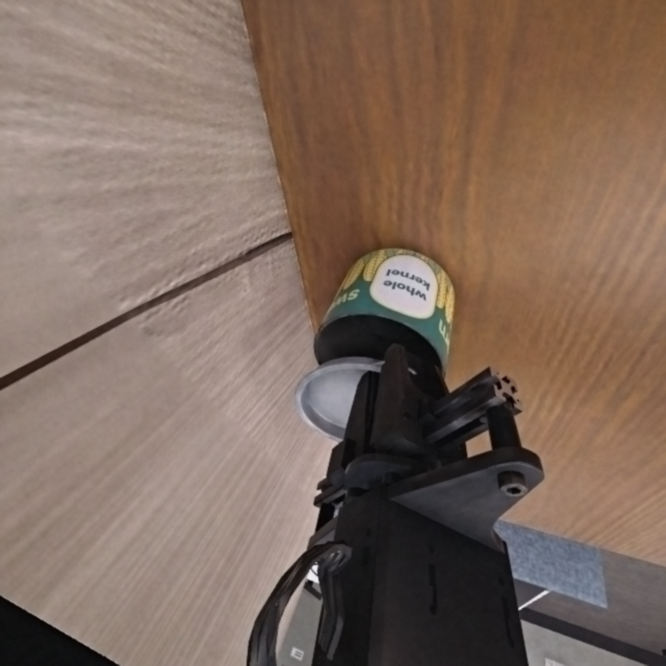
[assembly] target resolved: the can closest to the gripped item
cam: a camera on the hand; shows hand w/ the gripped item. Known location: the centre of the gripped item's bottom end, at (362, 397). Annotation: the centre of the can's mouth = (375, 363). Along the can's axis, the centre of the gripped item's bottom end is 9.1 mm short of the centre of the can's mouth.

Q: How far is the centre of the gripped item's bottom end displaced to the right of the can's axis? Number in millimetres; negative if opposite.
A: -1.4
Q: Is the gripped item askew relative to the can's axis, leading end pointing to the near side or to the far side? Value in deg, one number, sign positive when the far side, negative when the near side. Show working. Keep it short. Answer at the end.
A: If it were straight, the gripped item would be seen about 57° from end-on
It's seen about 53° from end-on
Its tail end leans 57 - 53 = 4° to the near side, so its leading end points to the far side
Answer: +4
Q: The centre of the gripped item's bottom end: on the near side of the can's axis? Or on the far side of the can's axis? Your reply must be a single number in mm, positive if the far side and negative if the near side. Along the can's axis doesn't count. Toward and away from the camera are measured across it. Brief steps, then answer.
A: Leading end at (362, 397), can at (375, 363)
Gap along the axis ≈ 9.1 mm
Pushed straight in, it lands at (366, 383)
Its miss has a component of 21.8 px to the far side
Scale that way ≈ 1.2 px/mm
Offset = 21.8 / 1.2 = 18.2 mm
Answer: +18.2
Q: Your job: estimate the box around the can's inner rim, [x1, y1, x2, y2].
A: [317, 314, 442, 402]
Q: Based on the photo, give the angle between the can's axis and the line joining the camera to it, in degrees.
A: 51
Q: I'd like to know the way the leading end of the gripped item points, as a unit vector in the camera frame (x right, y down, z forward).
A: [0.16, -0.66, 0.74]
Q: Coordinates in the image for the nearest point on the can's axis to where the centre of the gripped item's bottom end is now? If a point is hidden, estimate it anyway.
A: (371, 377)
